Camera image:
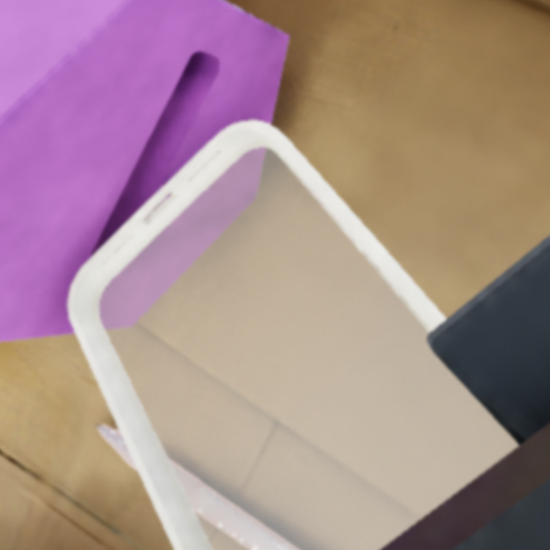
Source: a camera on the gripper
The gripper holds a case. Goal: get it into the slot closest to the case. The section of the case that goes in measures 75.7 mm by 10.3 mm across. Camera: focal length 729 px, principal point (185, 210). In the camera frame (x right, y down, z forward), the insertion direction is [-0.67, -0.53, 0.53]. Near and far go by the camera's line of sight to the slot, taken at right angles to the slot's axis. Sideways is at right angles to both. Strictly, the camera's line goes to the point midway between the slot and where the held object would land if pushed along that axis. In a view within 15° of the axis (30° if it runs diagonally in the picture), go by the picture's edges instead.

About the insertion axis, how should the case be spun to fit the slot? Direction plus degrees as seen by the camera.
CCW 13°
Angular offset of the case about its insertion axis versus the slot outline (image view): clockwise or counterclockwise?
clockwise
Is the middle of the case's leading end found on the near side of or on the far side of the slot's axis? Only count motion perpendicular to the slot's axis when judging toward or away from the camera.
near side
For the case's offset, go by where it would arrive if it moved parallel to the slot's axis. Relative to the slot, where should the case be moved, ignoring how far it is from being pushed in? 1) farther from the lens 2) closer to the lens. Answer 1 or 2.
1
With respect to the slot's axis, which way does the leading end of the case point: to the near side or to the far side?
far side
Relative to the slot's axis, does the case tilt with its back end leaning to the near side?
yes
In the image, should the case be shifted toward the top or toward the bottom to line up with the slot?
Toward the top
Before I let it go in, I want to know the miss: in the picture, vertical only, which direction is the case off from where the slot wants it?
Down
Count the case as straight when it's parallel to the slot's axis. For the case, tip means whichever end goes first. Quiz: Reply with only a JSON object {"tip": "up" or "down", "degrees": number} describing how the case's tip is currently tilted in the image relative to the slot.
{"tip": "up", "degrees": 14}
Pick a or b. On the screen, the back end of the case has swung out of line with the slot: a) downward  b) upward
a
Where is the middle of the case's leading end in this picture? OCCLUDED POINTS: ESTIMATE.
(155, 203)
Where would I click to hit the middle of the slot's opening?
(144, 183)
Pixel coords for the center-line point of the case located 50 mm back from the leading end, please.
(247, 348)
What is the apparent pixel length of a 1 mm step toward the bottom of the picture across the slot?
3.6
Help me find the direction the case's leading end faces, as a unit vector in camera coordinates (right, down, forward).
[-0.45, -0.66, 0.60]
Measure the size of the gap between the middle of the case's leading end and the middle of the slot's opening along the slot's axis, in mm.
9 mm
